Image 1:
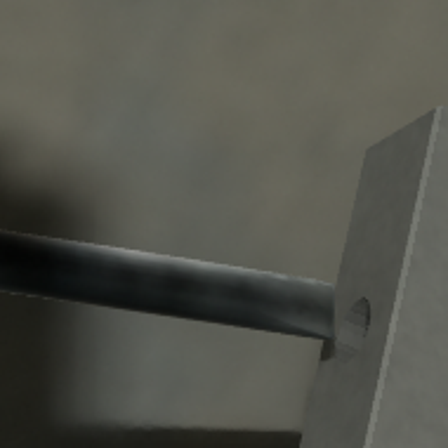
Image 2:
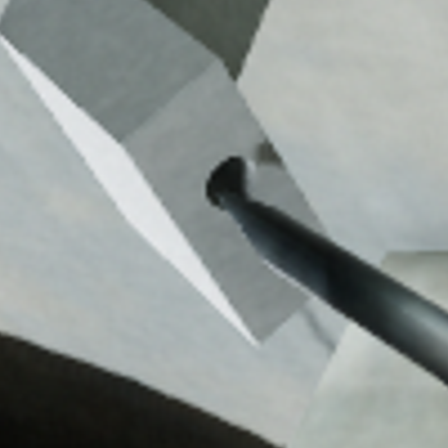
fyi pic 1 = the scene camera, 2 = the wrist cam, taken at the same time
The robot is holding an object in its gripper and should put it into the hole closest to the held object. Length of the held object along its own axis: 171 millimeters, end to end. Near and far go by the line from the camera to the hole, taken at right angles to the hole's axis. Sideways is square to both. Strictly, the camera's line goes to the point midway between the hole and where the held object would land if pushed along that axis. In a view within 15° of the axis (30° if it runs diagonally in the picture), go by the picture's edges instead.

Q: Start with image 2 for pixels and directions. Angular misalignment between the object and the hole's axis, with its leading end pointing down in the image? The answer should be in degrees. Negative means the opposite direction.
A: +5
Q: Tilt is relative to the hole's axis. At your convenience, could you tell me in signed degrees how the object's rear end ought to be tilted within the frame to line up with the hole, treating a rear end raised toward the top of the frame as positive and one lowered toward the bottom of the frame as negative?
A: -5°
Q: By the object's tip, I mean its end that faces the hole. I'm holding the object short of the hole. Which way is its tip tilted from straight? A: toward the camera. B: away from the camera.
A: B
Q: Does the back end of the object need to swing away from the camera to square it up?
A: Yes
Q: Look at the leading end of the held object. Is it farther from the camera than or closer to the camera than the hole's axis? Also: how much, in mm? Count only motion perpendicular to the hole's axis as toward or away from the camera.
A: closer, 0.4 mm
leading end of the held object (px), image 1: (333, 312)
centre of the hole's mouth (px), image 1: (353, 330)
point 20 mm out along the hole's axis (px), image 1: (176, 257)
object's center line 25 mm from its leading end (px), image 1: (96, 271)
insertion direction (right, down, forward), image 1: [0.88, 0.39, 0.28]
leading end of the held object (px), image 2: (232, 210)
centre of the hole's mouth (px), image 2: (231, 183)
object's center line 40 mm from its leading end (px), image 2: (415, 328)
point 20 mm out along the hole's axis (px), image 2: (325, 265)
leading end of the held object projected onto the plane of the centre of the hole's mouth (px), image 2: (217, 196)
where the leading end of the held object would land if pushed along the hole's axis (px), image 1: (364, 325)
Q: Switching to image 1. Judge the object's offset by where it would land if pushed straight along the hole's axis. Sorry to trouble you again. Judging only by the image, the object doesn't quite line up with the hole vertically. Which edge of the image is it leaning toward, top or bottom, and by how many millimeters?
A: Top, 0.9 mm
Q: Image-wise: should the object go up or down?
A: Down
